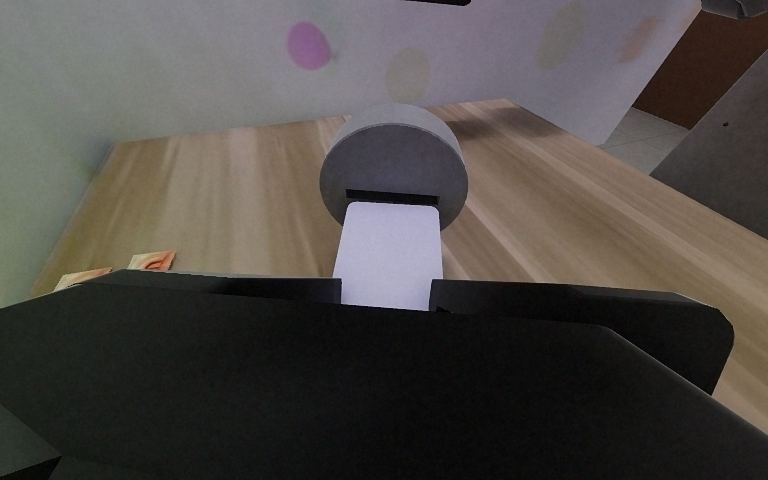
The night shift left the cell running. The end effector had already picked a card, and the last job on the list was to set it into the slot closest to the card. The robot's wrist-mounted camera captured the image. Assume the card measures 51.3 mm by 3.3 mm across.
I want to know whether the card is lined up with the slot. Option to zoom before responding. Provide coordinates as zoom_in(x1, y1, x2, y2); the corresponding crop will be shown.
zoom_in(300, 180, 470, 350)
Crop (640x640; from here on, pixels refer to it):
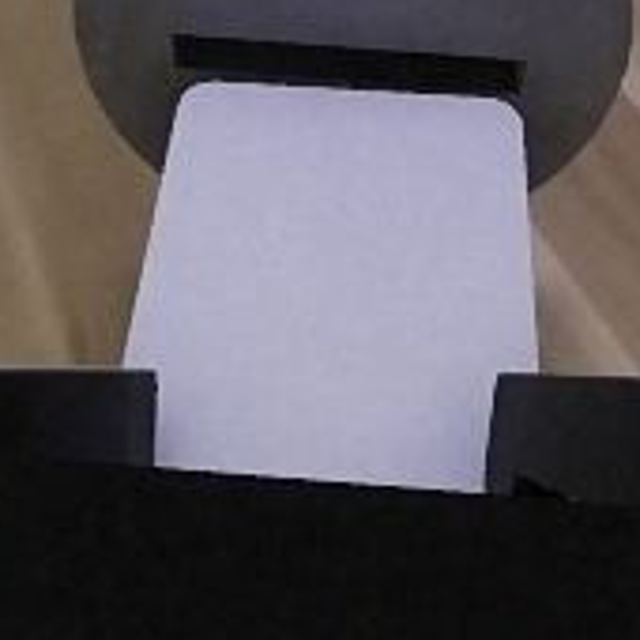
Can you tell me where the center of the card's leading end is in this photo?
(350, 97)
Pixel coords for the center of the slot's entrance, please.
(347, 64)
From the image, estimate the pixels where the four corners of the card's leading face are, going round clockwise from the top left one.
(193, 80), (510, 99), (506, 114), (195, 95)
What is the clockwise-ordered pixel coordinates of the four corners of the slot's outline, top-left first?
(171, 33), (527, 60), (519, 93), (174, 67)
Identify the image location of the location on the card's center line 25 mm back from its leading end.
(340, 230)
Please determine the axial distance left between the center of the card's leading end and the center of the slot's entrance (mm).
5.2
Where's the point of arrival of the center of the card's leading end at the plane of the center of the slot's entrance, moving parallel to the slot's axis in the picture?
(352, 75)
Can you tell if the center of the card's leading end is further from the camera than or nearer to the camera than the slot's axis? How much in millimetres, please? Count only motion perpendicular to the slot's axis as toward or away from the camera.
2.2 mm further
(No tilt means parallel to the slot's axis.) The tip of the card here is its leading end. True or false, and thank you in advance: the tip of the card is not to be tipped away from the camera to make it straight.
False
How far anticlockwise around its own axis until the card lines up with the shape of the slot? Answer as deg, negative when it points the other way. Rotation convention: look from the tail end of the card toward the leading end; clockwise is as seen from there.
-2
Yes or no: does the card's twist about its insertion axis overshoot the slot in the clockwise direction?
No
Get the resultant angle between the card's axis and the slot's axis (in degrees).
7
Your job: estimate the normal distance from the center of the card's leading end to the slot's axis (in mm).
2.4
